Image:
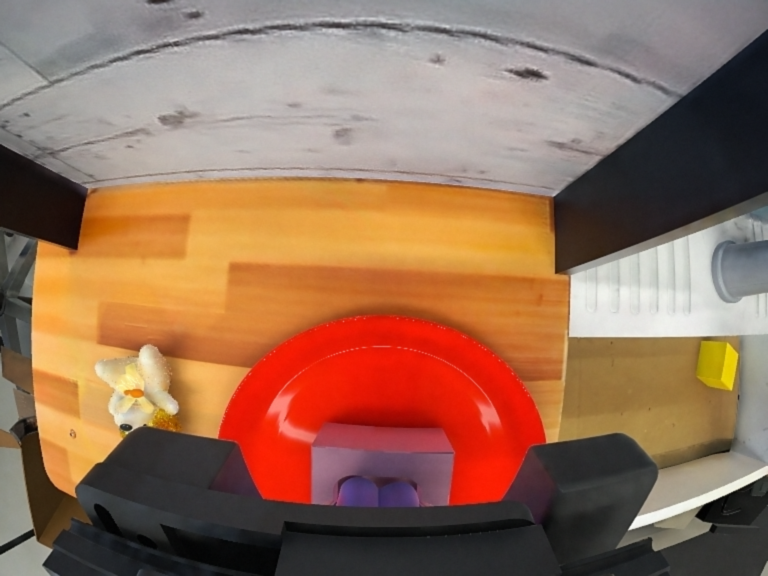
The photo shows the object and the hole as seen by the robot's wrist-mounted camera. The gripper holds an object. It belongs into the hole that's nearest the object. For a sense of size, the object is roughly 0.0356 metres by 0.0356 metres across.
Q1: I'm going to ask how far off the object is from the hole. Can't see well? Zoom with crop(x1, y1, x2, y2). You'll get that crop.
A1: crop(300, 426, 450, 576)
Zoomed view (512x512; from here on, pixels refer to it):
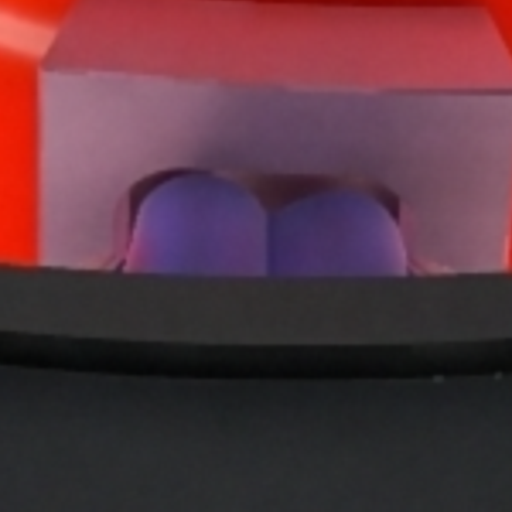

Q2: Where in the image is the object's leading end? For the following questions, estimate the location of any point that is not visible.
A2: [259, 296]

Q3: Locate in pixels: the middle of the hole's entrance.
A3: [260, 298]

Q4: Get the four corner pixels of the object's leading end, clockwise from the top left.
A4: [145, 163], [409, 195], [368, 413], [116, 383]

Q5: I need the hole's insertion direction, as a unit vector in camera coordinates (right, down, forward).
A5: [0.00, 0.07, 1.00]

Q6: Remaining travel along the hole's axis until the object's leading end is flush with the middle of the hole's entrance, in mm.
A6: 2.8 mm

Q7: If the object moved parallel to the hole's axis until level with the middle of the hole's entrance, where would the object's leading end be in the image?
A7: [260, 286]

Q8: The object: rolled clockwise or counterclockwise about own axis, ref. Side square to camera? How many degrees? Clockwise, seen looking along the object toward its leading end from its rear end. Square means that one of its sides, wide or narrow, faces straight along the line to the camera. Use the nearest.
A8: Clockwise, 8 deg

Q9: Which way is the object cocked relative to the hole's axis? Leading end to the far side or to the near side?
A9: Far side

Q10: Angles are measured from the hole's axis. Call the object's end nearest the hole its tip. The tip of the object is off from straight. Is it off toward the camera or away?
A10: away

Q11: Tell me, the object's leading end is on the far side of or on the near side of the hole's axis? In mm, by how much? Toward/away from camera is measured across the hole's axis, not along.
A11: Near side, 2.1 mm

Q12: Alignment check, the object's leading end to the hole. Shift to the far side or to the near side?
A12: Far side

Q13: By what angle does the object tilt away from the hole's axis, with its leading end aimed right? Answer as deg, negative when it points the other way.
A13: -1

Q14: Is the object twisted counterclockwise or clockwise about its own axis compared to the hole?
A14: Clockwise

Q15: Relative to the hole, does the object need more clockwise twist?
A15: No.
